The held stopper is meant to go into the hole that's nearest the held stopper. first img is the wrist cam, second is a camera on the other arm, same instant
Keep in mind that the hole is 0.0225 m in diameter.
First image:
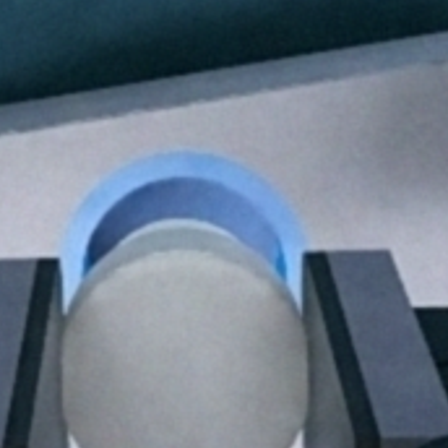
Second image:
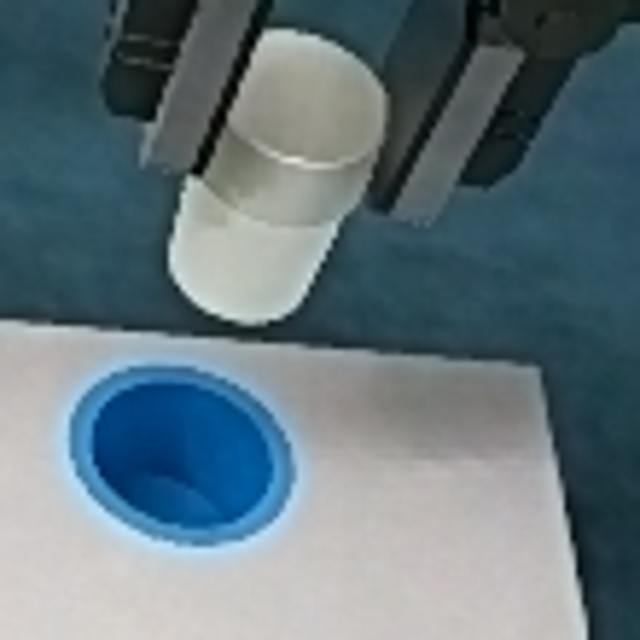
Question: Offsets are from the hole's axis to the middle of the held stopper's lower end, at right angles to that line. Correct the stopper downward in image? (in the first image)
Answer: Yes
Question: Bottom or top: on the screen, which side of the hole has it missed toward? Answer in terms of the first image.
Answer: top
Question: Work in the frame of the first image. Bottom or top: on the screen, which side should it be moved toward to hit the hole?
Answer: bottom
